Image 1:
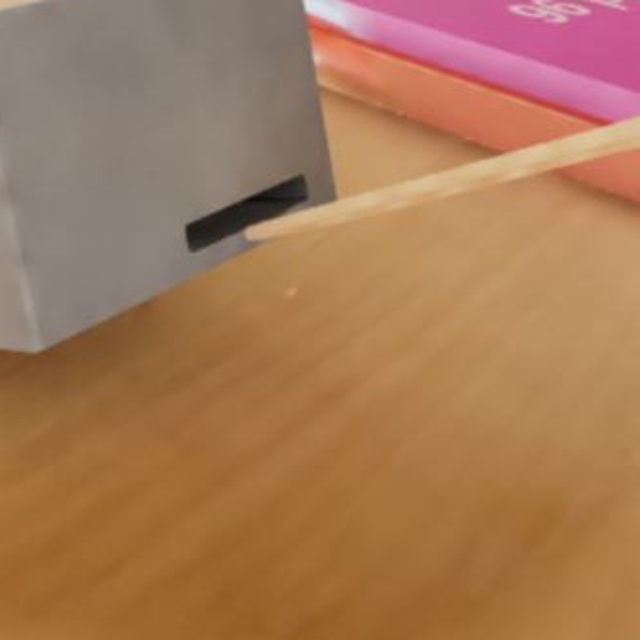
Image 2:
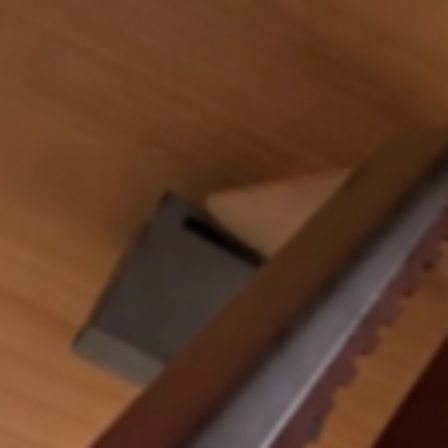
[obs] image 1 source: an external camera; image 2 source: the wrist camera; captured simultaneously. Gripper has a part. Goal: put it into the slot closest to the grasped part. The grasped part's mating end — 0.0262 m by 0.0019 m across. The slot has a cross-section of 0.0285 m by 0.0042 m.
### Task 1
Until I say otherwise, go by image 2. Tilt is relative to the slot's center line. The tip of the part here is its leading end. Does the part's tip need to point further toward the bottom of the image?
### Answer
Yes
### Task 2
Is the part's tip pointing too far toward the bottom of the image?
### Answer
No
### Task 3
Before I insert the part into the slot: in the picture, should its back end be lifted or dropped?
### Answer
Lifted
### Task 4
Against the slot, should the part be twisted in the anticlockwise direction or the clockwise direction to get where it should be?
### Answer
anticlockwise
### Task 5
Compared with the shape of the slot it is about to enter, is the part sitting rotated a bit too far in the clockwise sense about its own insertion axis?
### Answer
Yes
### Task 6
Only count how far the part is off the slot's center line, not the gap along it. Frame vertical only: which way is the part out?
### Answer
Toward the top
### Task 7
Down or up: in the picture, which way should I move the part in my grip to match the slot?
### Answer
down
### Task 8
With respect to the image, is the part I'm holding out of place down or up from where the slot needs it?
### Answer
up
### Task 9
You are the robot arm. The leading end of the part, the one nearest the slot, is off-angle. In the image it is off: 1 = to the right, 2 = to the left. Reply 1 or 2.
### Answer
2
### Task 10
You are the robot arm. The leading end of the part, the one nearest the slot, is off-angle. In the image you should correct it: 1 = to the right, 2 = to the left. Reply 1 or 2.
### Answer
1
